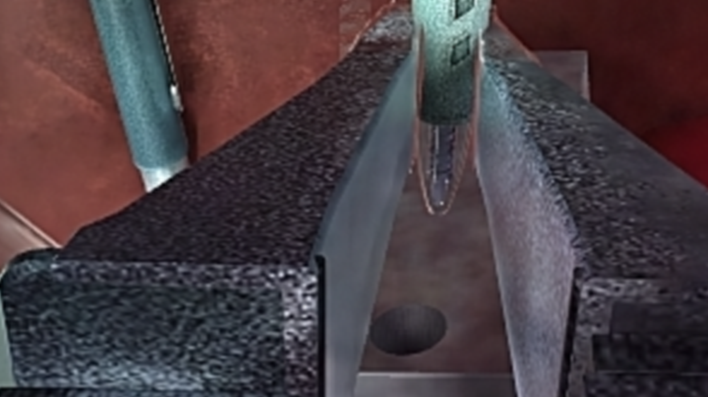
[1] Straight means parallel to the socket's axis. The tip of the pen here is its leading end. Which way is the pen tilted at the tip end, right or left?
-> Left
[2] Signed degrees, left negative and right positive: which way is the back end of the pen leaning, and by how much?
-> +9°
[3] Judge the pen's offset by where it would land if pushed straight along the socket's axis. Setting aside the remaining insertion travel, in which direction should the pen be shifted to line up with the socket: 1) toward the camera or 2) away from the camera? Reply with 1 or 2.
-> 2
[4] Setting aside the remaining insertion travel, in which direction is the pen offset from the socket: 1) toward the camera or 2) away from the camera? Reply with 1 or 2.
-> 1
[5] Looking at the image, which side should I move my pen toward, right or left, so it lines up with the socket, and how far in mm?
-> Left, 6 mm
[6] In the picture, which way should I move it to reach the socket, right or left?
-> left
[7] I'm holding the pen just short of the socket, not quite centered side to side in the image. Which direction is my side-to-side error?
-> Rightward.
